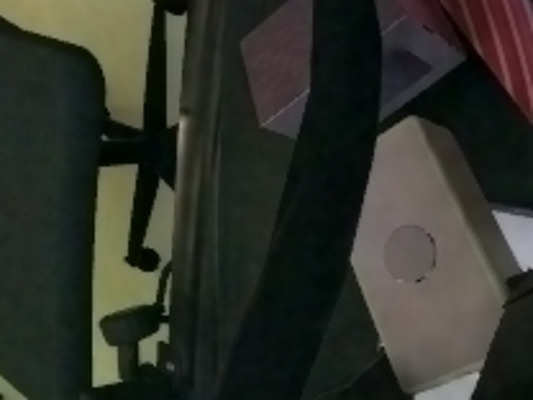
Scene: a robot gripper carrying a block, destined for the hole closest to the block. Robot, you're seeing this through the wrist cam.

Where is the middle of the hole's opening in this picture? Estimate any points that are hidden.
[369, 90]
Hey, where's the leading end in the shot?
[384, 149]
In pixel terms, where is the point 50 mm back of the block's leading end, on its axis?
[448, 301]
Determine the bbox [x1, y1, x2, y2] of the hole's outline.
[302, 42, 435, 130]
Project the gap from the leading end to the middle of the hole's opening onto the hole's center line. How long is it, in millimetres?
20.3 mm
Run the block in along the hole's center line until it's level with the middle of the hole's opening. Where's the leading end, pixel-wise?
[363, 97]
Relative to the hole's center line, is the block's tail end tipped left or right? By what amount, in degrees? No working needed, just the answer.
0°
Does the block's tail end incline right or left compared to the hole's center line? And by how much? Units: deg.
0°
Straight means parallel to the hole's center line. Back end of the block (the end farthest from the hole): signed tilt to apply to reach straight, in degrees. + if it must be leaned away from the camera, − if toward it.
-4°
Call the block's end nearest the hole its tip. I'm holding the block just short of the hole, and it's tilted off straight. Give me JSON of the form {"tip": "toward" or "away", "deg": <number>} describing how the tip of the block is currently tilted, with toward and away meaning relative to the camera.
{"tip": "toward", "deg": 4}
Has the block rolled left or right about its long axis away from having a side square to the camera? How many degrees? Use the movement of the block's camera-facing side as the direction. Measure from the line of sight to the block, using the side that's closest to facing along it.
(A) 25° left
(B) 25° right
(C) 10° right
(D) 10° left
A
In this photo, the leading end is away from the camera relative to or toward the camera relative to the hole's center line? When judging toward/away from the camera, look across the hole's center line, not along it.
away
